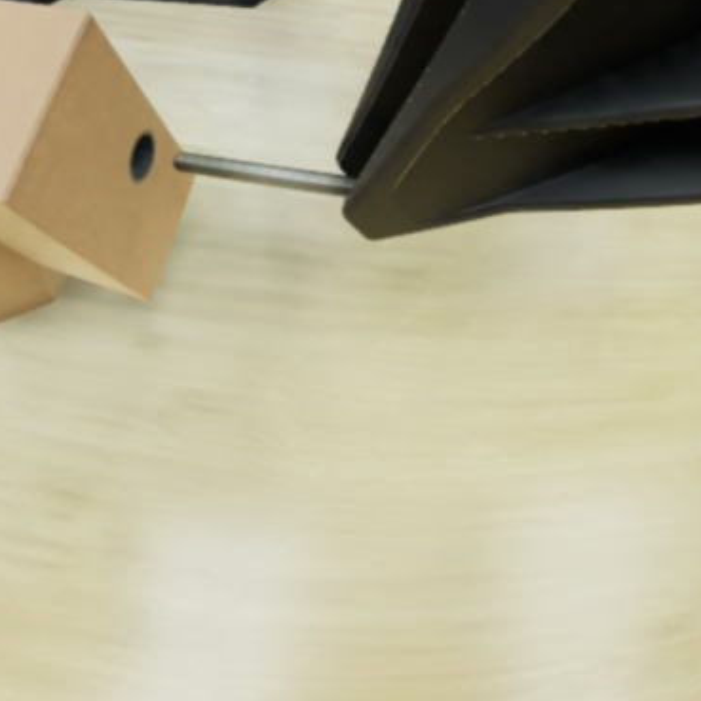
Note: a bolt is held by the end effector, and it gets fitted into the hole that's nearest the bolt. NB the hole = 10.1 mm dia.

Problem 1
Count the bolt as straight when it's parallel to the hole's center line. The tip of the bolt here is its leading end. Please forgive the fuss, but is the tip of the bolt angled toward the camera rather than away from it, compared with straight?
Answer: No
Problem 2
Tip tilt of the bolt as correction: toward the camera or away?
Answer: As correction, the tip should be tilted 3° toward the camera.
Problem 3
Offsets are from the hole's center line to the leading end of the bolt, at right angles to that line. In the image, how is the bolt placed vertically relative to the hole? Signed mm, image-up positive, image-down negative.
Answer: +0.8 mm
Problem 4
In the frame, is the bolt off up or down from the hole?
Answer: up
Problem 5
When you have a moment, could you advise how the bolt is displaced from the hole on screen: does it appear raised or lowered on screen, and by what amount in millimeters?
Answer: Raised, 0.8 mm
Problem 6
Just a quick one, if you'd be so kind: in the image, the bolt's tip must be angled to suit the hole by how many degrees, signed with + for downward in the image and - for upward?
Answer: -3°
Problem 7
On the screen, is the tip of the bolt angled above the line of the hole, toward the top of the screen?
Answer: No
